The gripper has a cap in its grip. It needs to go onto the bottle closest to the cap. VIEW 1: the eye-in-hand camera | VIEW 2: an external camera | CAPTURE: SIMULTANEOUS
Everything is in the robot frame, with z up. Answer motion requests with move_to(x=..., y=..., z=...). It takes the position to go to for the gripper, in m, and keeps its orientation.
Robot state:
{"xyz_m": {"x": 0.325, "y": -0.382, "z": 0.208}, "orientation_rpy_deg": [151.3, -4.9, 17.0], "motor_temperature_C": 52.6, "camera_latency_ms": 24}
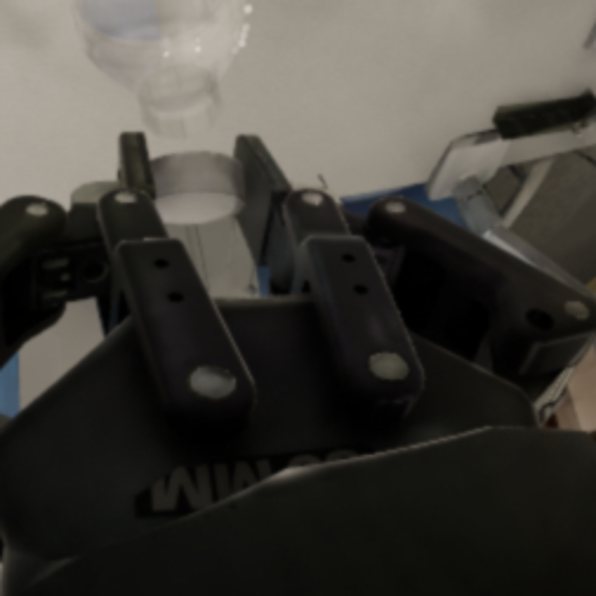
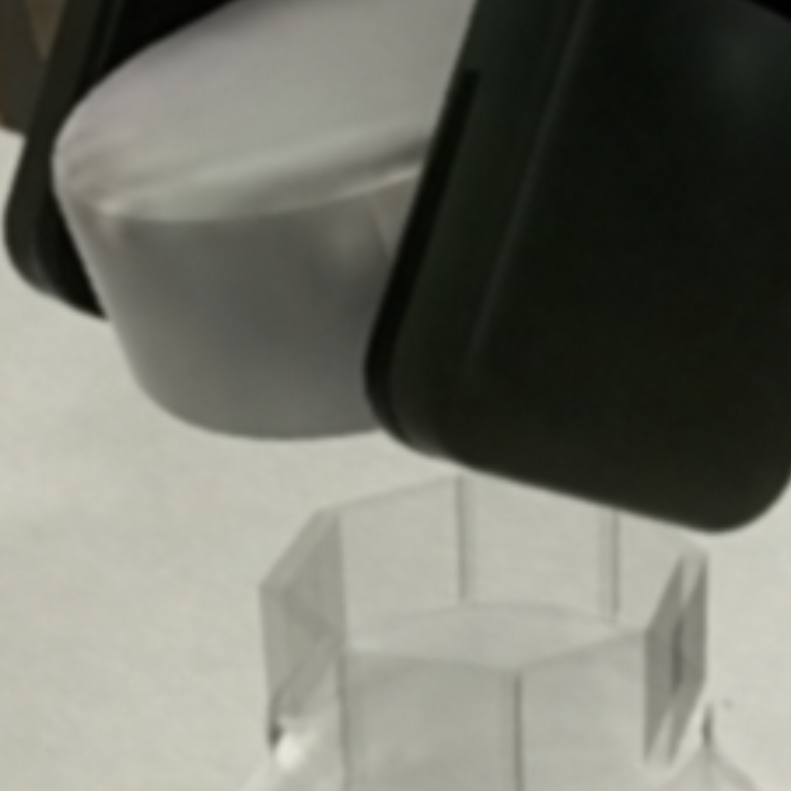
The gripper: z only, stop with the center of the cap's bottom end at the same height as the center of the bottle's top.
move_to(x=0.325, y=-0.382, z=0.191)
